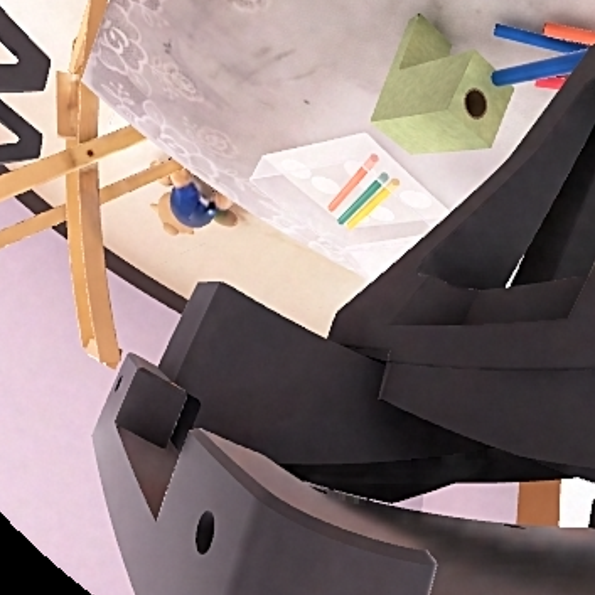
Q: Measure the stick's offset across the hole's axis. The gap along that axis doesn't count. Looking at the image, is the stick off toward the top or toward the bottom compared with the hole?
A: It's off toward the top of the image.
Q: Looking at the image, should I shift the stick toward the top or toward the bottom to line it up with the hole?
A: Shift it toward the bottom of the image.
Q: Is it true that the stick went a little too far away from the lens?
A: Yes
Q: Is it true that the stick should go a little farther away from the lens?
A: No
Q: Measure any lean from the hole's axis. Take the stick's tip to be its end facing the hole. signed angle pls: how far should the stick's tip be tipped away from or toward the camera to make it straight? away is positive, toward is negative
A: -11.7°
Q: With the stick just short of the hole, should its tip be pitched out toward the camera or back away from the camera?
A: Out toward the camera
